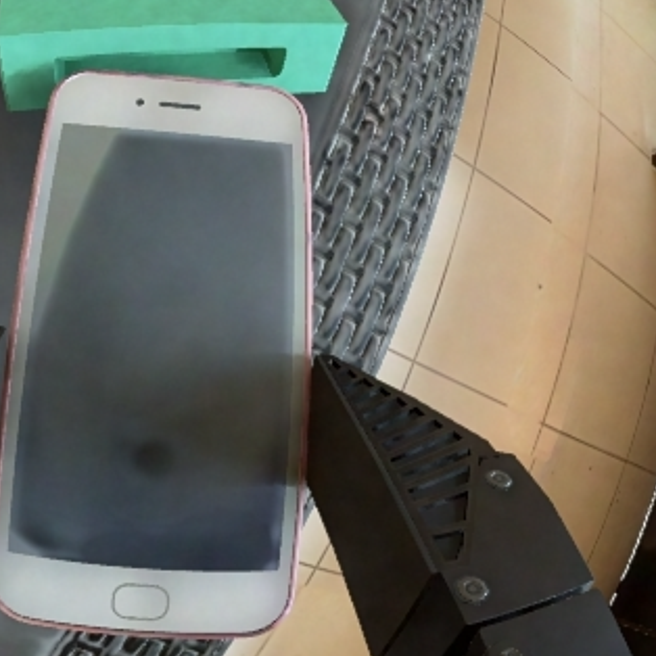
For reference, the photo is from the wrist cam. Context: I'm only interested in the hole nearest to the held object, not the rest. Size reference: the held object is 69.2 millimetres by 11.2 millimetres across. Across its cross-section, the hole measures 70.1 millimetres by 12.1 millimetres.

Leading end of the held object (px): [181, 84]
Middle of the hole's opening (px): [173, 66]
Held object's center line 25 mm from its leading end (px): [175, 166]
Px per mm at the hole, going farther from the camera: 2.6
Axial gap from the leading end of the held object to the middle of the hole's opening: 11.2 mm
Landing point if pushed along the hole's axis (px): [174, 60]
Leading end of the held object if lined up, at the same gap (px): [180, 90]
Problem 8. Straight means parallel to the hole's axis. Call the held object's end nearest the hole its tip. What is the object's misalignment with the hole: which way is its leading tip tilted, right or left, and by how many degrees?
Right, 16.5 degrees
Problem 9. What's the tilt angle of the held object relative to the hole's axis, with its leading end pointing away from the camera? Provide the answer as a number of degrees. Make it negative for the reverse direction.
-13.4
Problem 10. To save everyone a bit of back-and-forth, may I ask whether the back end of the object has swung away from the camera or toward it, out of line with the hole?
Away
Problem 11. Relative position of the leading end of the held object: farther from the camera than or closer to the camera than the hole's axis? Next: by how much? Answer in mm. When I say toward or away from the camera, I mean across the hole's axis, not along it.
2.2 mm closer
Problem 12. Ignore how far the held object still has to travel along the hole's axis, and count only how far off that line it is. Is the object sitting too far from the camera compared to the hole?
No
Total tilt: 21.2°
